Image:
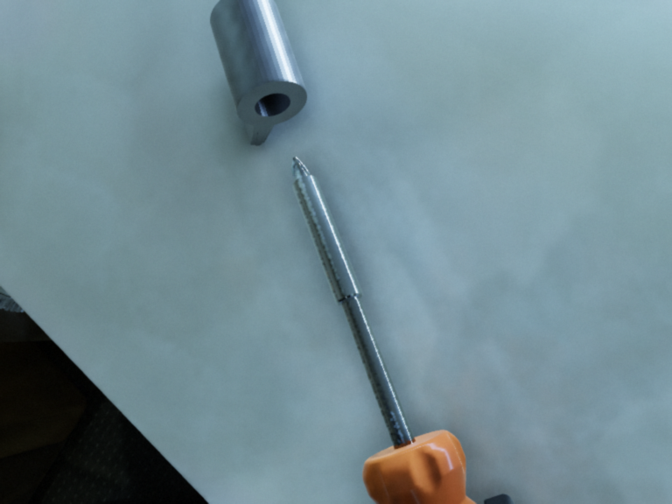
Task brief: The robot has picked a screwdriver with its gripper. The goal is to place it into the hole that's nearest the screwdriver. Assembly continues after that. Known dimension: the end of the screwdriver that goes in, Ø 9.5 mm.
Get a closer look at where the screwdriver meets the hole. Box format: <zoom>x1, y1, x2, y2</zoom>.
<zoom>170, 30, 400, 260</zoom>
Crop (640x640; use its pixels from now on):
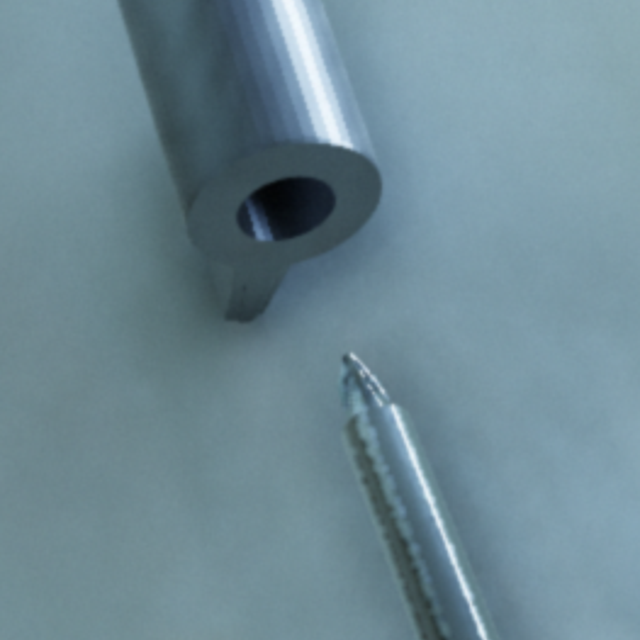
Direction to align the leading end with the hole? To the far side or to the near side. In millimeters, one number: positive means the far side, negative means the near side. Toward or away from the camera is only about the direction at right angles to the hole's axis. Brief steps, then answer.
Leading end at (347, 355), hole at (286, 209)
Gap along the axis ≈ 23.8 mm
Pushed straight in, it lands at (298, 204)
Its miss has a component of 2.0 px to the near side
Scale that way ≈ 4.27 px/mm
Offset = 2.0 / 4.27 = 0.5 mm
So: 0.5
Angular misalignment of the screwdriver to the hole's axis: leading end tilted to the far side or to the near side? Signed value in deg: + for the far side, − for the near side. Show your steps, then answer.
Leading end at (347, 355)
30 mm back along its center line: (422, 548)
If it were straight, that would be at (414, 561)
The difference has a component of 8.1 px to the near side
At about 2.35 px/mm, that's 8.1 / 2.35 = 3.4 mm
Its rear end leans asin(3.4 / 30) = 7° that way, so its leading end points to the far side
So: 7
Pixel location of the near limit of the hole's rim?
(276, 180)
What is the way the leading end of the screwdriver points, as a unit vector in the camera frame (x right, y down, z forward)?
[-0.34, -0.87, 0.34]
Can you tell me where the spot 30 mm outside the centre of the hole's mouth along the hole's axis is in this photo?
(348, 401)
